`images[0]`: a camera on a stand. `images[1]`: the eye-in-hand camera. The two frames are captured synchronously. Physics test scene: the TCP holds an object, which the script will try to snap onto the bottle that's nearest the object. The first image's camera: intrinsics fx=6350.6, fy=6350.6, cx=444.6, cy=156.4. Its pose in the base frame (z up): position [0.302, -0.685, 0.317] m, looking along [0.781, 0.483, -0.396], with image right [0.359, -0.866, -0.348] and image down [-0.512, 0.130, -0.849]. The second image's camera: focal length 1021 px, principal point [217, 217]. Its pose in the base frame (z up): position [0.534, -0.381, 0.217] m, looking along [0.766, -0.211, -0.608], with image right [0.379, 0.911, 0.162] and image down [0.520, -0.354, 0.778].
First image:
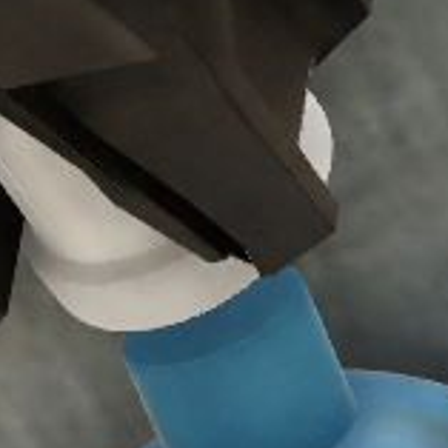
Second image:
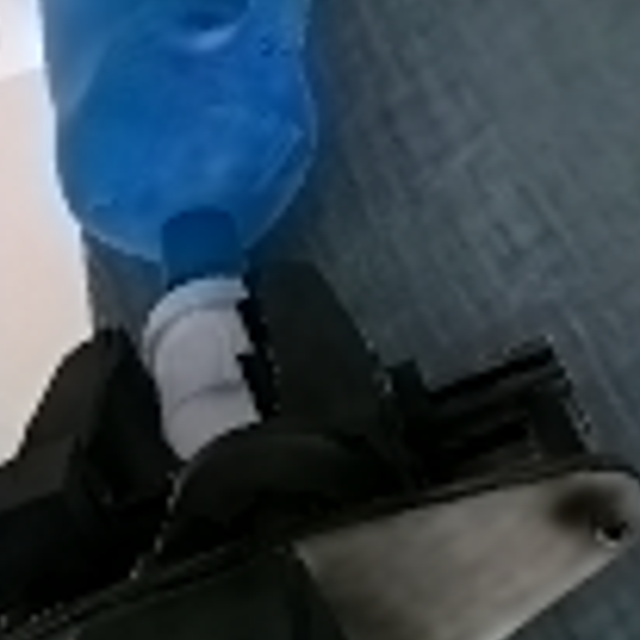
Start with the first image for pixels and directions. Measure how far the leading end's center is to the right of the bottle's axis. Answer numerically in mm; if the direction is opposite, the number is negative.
2.0
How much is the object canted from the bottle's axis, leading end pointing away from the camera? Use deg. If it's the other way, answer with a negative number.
14
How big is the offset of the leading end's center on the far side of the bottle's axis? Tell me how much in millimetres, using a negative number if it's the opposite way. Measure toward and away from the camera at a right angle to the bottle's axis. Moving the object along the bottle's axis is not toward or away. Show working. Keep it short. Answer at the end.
The first image: leading end at [193, 207], bottle at [210, 311]
The second image: leading end at [217, 332], bottle at [208, 287]
Let g be the gap along the axis, d the offset away from the first image's camera, and s the offset to the right in the first image
s ≈ 2.0 mm
In the first image it looks 8.0 mm out along the axis: 0.91 g + 0.4 d = 8.0
In the second image it looks 0.0 mm across the axis (right is positive): 0.78 d - 0.63 s = 0.0
Solving: g = 8.1 mm, d = 1.6 mm
So: 1.6
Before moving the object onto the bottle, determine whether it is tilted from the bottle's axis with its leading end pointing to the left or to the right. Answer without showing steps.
right
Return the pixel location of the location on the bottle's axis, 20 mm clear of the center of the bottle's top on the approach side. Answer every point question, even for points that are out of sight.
[116, 94]
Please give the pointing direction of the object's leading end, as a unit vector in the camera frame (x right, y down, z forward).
[0.47, 0.64, 0.61]
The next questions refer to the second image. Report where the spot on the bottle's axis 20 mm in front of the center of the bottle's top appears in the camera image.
[227, 385]
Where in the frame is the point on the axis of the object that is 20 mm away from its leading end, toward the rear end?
[225, 414]
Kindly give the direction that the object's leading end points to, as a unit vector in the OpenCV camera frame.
[-0.06, -0.56, 0.83]
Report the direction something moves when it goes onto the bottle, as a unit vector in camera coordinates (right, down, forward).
[-0.16, -0.78, 0.61]
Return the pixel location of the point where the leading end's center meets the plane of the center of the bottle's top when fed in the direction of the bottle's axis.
[210, 295]
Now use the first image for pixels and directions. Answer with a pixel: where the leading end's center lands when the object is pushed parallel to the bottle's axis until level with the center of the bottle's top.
[230, 293]
